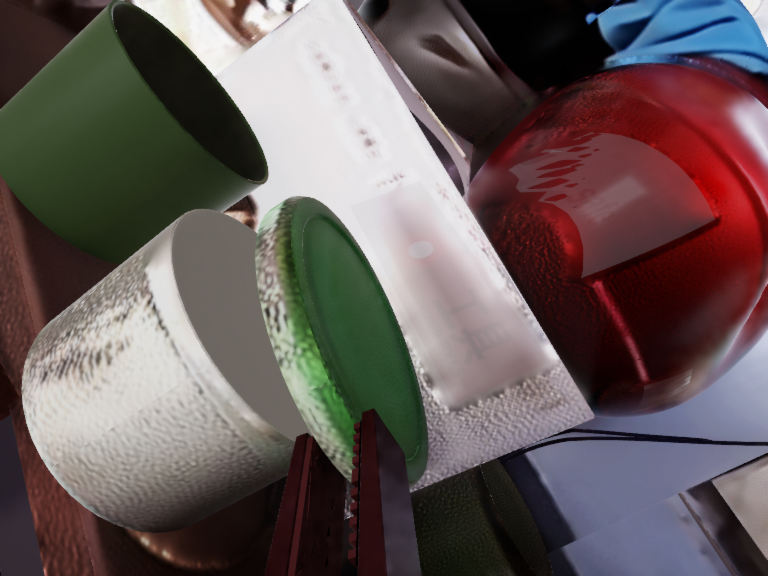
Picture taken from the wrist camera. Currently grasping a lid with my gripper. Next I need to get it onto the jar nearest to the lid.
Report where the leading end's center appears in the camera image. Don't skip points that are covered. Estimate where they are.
[341, 343]
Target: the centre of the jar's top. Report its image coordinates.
[278, 322]
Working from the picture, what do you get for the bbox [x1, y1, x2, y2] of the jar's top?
[169, 208, 357, 452]
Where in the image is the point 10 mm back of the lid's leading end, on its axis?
[363, 334]
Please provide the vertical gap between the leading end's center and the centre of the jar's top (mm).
18
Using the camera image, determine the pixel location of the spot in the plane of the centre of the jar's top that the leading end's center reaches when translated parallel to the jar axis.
[305, 365]
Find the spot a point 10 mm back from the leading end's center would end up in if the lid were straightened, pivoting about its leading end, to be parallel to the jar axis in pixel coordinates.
[361, 330]
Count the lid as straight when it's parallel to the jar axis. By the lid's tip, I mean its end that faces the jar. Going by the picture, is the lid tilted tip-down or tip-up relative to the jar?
tip-up
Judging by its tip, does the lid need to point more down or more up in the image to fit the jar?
down
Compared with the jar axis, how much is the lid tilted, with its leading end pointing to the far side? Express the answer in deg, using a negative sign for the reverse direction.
0
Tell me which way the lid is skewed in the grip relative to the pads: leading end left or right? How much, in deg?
90° left
